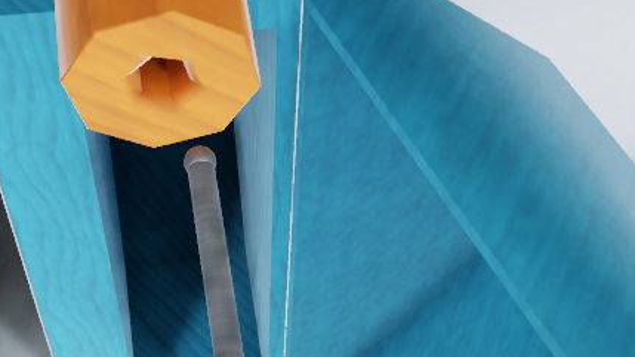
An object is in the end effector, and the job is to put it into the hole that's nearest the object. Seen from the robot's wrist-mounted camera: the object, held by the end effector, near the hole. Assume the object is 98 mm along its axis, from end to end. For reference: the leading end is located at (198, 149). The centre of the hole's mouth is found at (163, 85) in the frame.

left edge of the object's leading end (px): (182, 151)
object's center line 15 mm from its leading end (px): (214, 261)
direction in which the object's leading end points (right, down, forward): [-0.15, -0.88, 0.45]
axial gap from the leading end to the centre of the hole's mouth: 1.2 cm
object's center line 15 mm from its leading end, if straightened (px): (213, 261)
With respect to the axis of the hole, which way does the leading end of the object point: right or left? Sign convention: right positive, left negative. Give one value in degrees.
-0.7
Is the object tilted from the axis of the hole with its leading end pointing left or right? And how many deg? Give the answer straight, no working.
0.7 degrees left
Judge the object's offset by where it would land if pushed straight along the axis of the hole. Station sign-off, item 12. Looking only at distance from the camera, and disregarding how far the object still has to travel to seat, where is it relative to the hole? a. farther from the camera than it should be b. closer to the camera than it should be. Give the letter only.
b
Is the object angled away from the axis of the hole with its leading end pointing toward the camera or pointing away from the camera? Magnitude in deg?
0.3 degrees toward
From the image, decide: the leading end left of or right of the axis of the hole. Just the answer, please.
right
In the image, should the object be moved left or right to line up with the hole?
Left
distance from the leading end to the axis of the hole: 0.4 cm
